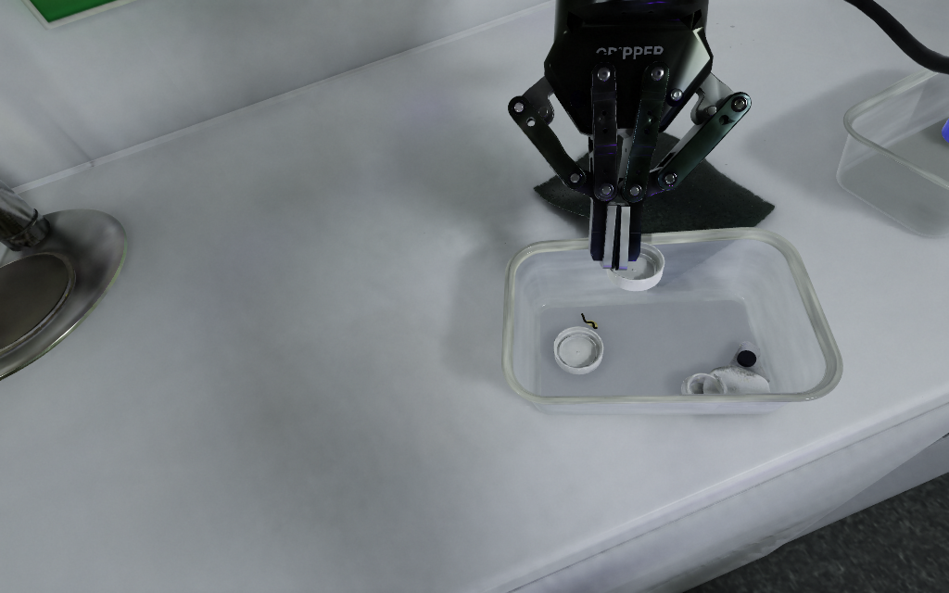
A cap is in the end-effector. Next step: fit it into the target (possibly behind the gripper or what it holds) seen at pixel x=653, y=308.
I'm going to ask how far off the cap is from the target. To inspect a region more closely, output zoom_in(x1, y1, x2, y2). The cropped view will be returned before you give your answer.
zoom_in(359, 3, 949, 593)
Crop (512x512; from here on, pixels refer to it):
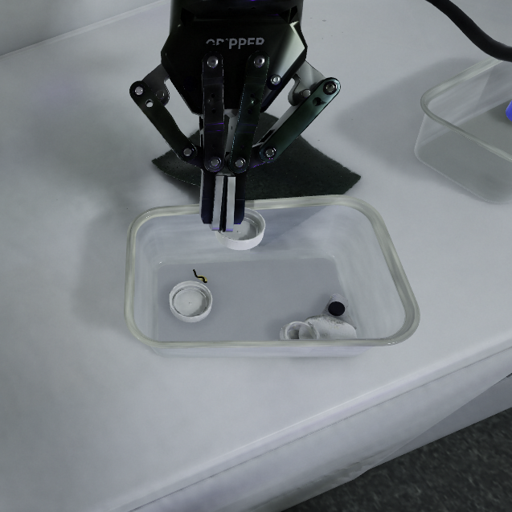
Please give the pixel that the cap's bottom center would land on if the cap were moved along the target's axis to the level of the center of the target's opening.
(238, 239)
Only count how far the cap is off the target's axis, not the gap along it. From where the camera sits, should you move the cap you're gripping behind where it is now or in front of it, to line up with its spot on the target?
In front
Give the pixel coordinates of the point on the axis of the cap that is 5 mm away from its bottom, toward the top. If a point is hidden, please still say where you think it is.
(239, 228)
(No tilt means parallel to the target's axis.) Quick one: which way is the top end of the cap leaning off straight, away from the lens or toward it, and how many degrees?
Away from the lens, 4.5°
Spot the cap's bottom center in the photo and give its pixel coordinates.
(238, 233)
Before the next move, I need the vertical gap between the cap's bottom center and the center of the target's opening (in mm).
6.5
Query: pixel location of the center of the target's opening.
(255, 264)
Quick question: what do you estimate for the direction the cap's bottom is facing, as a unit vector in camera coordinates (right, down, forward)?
[0.15, 0.65, 0.75]
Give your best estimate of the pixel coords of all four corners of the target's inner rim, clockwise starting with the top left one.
(131, 211), (368, 195), (425, 338), (127, 342)
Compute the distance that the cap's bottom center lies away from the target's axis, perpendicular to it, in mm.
23.9
